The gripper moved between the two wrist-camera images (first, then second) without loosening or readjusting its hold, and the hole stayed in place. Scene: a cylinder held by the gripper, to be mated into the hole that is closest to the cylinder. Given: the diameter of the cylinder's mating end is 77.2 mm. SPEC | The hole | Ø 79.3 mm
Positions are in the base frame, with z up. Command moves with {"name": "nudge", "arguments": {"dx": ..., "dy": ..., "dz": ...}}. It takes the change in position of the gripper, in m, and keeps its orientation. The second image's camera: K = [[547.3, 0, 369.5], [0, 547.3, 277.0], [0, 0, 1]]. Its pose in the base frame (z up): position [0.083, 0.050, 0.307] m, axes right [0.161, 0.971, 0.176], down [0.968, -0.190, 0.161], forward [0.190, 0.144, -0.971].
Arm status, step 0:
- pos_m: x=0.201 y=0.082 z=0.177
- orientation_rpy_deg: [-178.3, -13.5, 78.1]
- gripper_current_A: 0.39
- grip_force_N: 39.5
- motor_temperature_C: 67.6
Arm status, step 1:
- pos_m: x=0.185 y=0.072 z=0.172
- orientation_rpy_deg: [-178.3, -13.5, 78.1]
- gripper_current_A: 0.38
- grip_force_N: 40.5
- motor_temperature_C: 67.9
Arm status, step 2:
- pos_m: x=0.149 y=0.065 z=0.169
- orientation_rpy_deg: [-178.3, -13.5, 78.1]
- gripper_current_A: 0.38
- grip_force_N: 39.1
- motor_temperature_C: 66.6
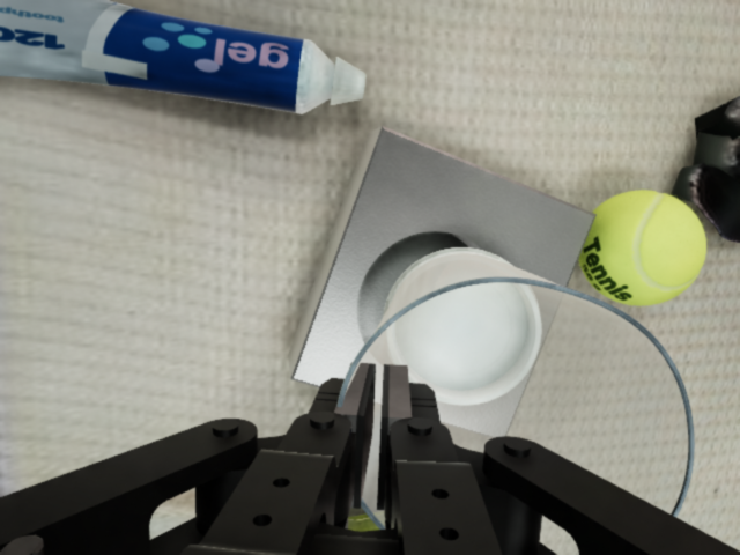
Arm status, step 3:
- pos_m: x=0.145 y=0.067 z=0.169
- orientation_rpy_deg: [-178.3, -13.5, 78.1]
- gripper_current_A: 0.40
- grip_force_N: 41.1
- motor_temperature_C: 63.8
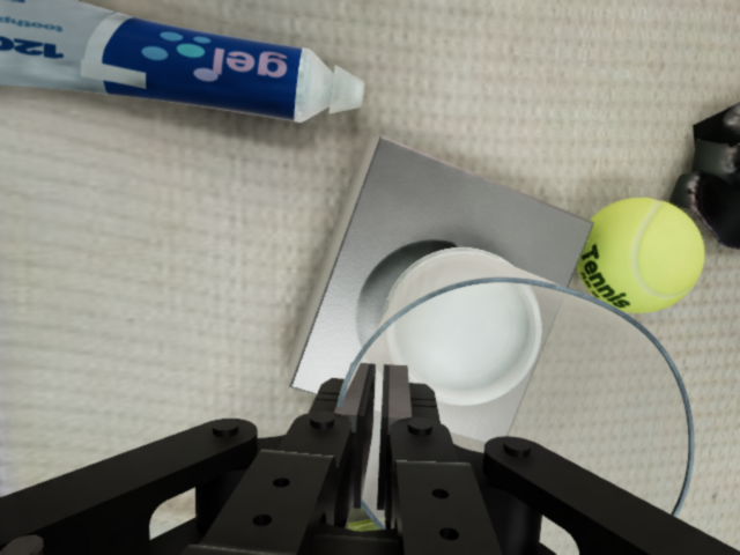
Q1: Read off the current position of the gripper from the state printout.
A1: x=0.145 y=0.067 z=0.169
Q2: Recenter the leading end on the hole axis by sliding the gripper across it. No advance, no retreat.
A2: {"name": "nudge", "arguments": {"dx": -0.003, "dy": -0.010, "dz": 0.000}}
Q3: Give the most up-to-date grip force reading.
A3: 41.1 N
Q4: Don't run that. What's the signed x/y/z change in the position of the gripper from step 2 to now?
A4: x=-0.004 y=0.002 z=0.000
